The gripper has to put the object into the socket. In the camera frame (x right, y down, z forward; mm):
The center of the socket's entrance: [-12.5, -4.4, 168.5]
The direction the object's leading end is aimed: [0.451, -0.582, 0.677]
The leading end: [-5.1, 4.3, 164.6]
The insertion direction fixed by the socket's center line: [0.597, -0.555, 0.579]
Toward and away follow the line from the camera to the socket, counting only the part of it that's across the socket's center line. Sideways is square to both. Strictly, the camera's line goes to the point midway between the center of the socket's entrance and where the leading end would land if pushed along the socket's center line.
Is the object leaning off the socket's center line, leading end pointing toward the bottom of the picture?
no

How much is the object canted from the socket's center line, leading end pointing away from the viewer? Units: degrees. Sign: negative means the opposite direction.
8

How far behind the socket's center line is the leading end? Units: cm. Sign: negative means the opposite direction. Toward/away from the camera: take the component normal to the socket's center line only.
-0.34

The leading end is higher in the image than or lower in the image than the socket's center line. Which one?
lower
